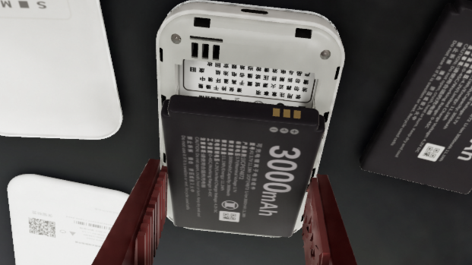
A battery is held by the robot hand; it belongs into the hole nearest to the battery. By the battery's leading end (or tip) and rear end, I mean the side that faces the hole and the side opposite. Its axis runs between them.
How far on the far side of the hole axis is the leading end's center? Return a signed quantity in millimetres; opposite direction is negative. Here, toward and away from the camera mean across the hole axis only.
-5

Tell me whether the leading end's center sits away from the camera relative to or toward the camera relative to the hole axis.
Toward

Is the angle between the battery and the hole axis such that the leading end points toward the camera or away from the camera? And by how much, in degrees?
Toward, 13 degrees

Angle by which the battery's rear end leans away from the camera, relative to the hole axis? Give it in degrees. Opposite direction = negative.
+13
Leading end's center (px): (238, 168)
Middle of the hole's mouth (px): (240, 151)
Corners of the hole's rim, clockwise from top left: (173, 56), (324, 72), (291, 223), (175, 211)
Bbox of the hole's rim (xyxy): [173, 56, 324, 223]
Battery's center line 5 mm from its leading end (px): (237, 180)
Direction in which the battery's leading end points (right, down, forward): [0.07, -0.83, 0.56]
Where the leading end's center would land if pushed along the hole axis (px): (241, 141)
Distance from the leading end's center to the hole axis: 5 mm
